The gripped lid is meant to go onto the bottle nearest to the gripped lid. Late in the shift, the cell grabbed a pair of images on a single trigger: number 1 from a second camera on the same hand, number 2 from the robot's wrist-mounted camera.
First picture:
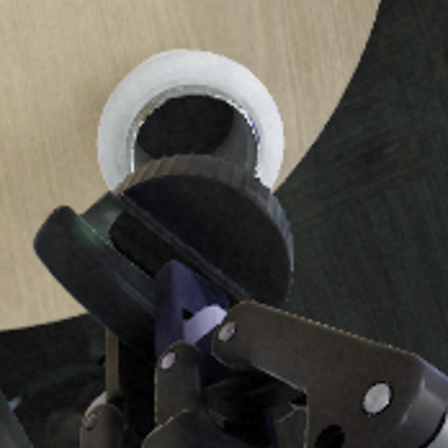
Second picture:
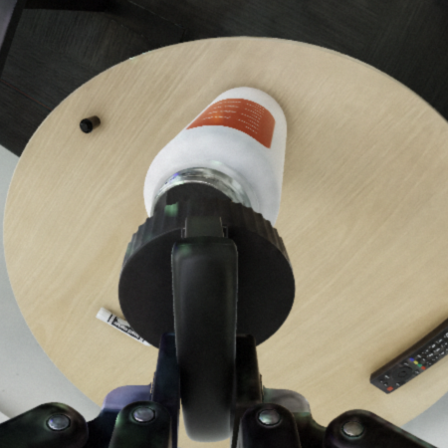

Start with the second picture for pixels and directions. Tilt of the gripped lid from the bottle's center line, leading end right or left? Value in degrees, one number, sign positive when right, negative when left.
-13
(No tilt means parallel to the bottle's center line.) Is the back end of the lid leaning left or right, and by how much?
Right, 13°
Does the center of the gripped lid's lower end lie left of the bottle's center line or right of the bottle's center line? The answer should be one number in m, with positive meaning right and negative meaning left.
0.0131
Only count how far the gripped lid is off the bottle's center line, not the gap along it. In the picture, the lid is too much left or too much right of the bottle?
Too much right
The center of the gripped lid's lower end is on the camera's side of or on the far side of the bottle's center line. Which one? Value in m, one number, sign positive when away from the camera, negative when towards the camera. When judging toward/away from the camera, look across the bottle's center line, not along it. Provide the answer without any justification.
-0.0184
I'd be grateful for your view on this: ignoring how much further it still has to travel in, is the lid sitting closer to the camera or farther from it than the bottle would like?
closer
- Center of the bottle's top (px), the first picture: (195, 156)
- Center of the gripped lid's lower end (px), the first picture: (194, 244)
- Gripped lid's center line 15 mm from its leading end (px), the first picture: (189, 264)
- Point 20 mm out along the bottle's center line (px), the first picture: (197, 164)
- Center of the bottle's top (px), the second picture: (196, 226)
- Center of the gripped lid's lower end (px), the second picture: (205, 269)
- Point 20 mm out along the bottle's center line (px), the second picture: (187, 243)
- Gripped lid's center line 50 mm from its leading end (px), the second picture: (206, 356)
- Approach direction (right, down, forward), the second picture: [0.29, -0.26, 0.92]
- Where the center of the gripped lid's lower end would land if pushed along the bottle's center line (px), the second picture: (229, 209)
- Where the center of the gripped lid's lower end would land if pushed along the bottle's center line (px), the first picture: (187, 207)
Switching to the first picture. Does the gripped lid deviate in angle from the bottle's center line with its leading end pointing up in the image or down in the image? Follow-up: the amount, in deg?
Up, 10°
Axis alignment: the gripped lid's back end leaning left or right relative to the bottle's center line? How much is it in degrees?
Left, 9°
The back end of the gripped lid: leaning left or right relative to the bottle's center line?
Left
